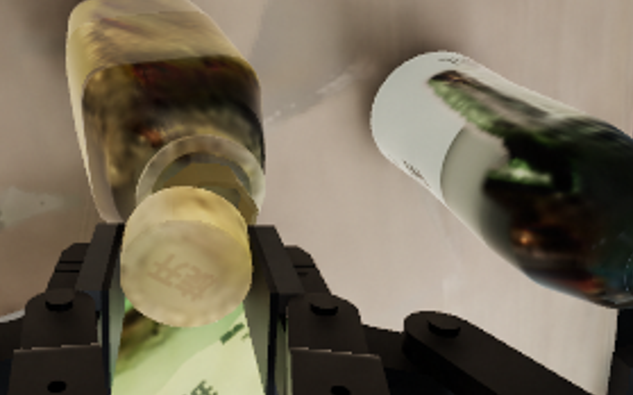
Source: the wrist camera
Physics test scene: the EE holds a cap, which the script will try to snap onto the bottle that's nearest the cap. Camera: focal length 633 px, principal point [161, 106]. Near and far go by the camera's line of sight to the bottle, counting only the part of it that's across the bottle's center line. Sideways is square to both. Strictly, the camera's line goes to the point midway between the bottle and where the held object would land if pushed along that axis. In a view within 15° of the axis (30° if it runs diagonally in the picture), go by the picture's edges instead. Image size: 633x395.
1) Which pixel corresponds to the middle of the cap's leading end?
[185, 239]

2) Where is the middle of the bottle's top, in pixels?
[211, 223]

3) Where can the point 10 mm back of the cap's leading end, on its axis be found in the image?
[187, 263]

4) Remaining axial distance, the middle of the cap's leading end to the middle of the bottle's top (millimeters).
6 mm

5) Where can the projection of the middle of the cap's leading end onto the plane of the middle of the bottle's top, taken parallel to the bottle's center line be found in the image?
[180, 226]

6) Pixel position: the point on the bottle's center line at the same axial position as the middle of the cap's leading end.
[217, 235]

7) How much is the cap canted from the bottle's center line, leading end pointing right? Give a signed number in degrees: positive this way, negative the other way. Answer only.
9

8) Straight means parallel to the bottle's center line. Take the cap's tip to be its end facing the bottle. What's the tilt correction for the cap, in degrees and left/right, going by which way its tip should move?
9° left

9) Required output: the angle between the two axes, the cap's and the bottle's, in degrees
9°
